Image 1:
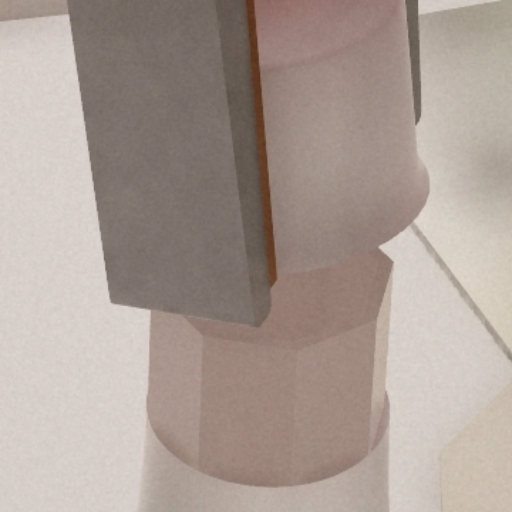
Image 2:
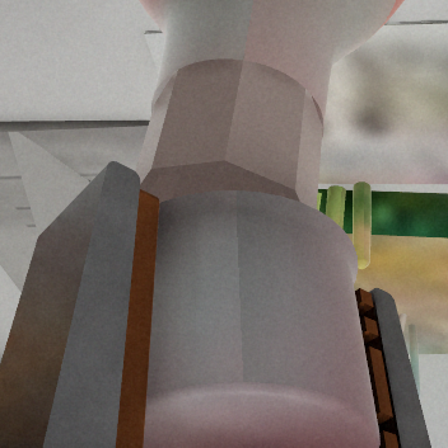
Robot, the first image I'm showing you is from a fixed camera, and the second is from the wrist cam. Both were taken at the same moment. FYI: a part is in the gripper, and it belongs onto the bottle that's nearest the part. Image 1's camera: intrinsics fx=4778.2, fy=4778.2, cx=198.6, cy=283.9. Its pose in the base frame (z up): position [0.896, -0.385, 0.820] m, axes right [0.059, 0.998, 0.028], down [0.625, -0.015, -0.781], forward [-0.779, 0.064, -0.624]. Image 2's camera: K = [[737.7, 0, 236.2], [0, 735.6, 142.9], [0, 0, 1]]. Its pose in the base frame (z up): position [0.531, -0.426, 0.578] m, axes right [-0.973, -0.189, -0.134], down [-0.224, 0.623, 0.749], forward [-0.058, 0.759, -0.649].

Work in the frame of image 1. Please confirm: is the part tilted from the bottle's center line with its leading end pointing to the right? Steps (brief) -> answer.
Leading end at [270, 194]
10 mm back along its center line: [261, 105]
If it were straight, that would be at [274, 113]
The difference has a component of 13.1 px to the left
At about 10.24 px/mm, that's 13.1 / 10.24 = 1.3 mm
Its rear end leans asin(1.3 / 10) = 7° that way, so its leading end points to the right
Answer: yes
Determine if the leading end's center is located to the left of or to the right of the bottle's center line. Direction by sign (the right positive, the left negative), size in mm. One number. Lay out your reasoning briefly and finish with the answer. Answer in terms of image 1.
Leading end at [270, 194], bottle at [273, 272]
Gap along the axis ≈ 8.2 mm
Pushed straight on, it lands at [267, 259]
Its miss has a component of 7.0 px to the left
Scale that way ≈ 10.03 px/mm
Offset = 7.0 / 10.03 = 0.7 mm
Answer: -0.7
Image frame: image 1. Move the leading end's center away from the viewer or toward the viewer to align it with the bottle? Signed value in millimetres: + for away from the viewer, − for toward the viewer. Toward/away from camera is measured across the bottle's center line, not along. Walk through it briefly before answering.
Image 1: leading end at [270, 194], bottle at [273, 272]
Image 2: leading end at [227, 277], bottle at [219, 220]
Let g be the gap along the axis, d the offset away from image 1's camera, and s the offset to the right in image 1
s ≈ -0.7 mm
In image 1 it looks 7.7 mm out along the axis: 0.78 g + 0.62 d = 7.7
In image 2 it looks 2.2 mm across the axis (right is positive): 0.99 d - 0.17 s = 2.2
Solving: g = 8.2 mm, d = 2.1 mm
Answer: -2.1
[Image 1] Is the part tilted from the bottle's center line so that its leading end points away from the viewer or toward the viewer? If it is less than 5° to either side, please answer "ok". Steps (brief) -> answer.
If it were straight, the part would be seen about 52° from end-on
It's seen about 60° from end-on
Its rear end leans 60 - 52 = 8° away from the viewer, so its leading end points toward the viewer
Answer: toward
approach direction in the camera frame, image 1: [-0.03, 0.78, 0.62]
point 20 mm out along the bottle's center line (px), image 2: [192, 367]
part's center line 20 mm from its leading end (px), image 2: [232, 439]
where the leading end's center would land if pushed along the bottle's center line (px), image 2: [236, 222]
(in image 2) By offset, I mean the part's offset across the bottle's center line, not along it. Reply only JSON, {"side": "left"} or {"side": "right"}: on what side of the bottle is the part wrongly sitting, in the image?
{"side": "right"}
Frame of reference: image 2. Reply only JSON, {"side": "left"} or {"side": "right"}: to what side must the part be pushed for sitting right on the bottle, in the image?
{"side": "left"}
